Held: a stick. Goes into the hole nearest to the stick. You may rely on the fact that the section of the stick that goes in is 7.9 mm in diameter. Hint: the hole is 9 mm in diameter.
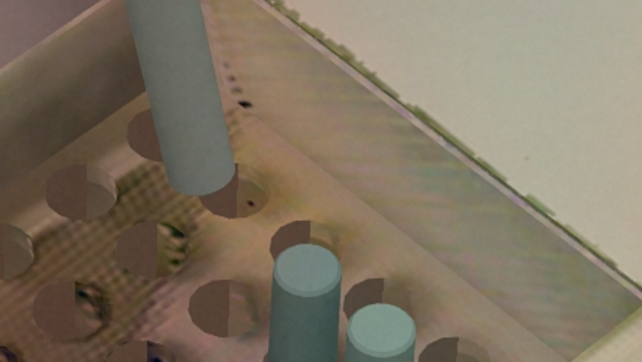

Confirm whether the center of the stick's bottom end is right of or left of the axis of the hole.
Left

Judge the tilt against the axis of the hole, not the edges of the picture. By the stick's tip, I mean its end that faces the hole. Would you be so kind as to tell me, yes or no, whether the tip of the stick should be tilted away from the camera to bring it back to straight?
Yes

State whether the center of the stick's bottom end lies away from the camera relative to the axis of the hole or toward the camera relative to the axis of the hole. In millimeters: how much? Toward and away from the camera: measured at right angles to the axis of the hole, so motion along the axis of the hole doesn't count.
Away, 1.6 mm

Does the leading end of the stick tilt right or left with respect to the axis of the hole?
Right

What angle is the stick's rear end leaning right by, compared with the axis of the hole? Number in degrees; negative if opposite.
-11

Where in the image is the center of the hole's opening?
(225, 308)

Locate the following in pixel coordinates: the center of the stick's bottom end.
(202, 175)

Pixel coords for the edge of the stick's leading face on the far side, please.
(204, 153)

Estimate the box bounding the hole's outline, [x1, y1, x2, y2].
[187, 279, 263, 337]

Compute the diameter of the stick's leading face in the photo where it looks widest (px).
68 px

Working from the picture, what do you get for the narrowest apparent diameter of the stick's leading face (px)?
43 px

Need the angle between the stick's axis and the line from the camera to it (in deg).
50 degrees

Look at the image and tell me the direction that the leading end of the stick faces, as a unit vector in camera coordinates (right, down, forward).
[0.12, 0.73, 0.67]

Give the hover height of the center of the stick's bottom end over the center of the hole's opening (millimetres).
22.1 mm

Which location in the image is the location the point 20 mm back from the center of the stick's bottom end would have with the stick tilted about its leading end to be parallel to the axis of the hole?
(205, 59)
